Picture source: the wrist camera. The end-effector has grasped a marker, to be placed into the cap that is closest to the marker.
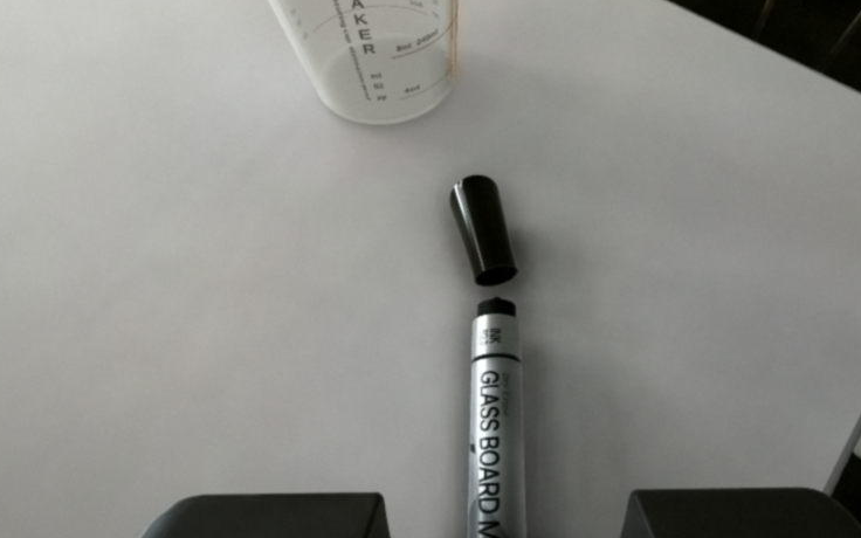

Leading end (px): [496, 297]
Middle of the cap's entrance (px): [496, 275]
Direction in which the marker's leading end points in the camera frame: [-0.01, -0.84, 0.54]
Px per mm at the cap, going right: 2.8
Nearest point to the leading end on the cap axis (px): [502, 298]
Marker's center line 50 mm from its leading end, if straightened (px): [536, 446]
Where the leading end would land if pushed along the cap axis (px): [490, 274]
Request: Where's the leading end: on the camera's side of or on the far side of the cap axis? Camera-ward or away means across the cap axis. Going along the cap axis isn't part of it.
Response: Camera's side
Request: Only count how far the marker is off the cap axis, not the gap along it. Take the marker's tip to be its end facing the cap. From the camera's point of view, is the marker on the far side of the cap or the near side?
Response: The near side
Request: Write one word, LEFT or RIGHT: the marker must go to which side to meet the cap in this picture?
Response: RIGHT
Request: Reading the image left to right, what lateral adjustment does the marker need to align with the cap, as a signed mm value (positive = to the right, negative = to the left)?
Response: +1.9 mm
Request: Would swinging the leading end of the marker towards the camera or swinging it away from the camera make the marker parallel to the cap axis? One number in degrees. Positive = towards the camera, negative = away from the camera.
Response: 4
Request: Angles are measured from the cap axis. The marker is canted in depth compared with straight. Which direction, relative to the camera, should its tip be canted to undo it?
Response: Toward the camera
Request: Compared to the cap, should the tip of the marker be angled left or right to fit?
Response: Left.
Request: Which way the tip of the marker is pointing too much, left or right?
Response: It points too much to the right.
